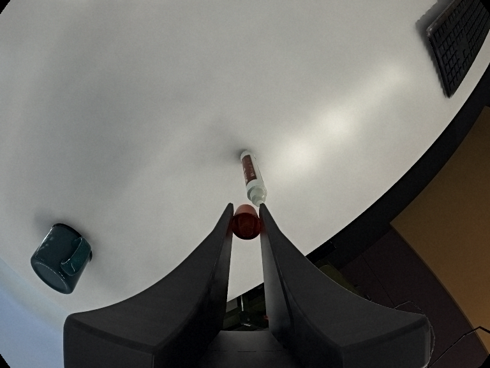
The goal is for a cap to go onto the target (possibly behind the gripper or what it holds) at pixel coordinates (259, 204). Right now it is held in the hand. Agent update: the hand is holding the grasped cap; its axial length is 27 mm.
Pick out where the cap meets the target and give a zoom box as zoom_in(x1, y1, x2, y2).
zoom_in(190, 150, 290, 250)
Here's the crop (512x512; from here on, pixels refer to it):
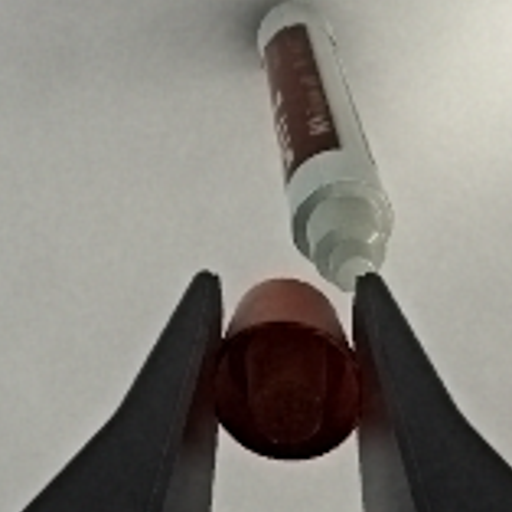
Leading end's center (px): x=286, y=327
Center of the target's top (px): x=355, y=277
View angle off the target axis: 34.5 deg
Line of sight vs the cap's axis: 23.0 deg
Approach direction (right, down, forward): [-0.11, -0.46, 0.88]
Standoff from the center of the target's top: 15.0 mm
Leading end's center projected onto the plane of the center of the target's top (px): x=275, y=268

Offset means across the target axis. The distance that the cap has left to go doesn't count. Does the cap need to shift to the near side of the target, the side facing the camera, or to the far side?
far

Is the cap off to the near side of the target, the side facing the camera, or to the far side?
near

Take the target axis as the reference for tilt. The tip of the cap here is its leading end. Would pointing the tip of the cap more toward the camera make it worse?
No

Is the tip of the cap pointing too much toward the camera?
No

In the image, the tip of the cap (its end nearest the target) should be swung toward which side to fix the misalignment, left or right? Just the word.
left

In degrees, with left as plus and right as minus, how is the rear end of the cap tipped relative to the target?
+6.6°
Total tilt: 16.3 deg
